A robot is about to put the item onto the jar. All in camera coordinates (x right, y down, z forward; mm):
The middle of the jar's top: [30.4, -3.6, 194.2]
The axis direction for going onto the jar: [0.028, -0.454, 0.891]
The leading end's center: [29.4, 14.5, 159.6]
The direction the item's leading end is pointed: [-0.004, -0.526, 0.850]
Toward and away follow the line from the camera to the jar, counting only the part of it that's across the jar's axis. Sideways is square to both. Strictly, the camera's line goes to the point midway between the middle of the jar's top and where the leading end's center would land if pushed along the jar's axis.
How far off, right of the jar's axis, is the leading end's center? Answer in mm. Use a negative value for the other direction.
0
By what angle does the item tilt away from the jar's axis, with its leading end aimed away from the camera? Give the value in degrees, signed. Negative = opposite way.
-5.1
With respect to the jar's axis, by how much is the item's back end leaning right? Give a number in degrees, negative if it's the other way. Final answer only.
+0.4
